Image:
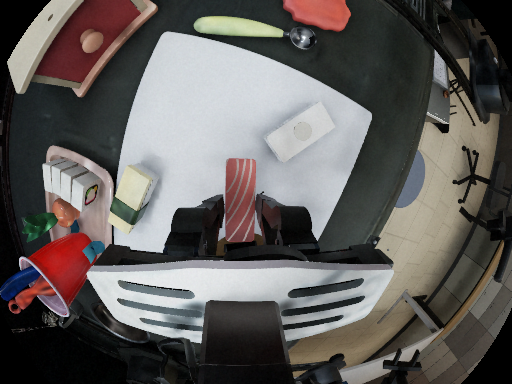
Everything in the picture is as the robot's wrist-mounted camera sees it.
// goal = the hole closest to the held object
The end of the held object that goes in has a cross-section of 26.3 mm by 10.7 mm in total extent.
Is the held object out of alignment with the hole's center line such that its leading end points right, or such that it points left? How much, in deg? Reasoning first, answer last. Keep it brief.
Leading end at [239, 239]
50 mm back along its center line: [240, 186]
If it were straight, that would be at [232, 189]
The difference has a component of 8.7 px right
At about 1.15 px/mm, that's 8.7 / 1.15 = 7.6 mm
Its back end leans asin(7.6 / 50) = 9° that way, so its leading end points left
So: Left, 9°

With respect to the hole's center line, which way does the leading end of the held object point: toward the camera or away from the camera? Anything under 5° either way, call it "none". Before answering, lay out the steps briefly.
If it were straight, the held object would be seen about 58° from end-on
It's seen about 70° from end-on
Its back end leans 70 - 58 = 12° away from the camera, so its leading end points toward the camera
So: Toward

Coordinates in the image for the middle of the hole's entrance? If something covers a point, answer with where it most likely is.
[240, 246]

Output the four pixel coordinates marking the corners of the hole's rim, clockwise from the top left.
[225, 244], [254, 241], [255, 248], [225, 252]

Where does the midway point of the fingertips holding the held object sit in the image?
[239, 200]

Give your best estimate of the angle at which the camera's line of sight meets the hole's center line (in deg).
56°

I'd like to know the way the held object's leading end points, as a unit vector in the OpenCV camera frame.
[-0.03, 0.99, 0.10]

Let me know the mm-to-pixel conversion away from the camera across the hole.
0.6

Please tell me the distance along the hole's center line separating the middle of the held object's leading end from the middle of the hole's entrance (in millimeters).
7.9 mm

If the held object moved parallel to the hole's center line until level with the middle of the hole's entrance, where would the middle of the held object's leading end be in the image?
[240, 246]
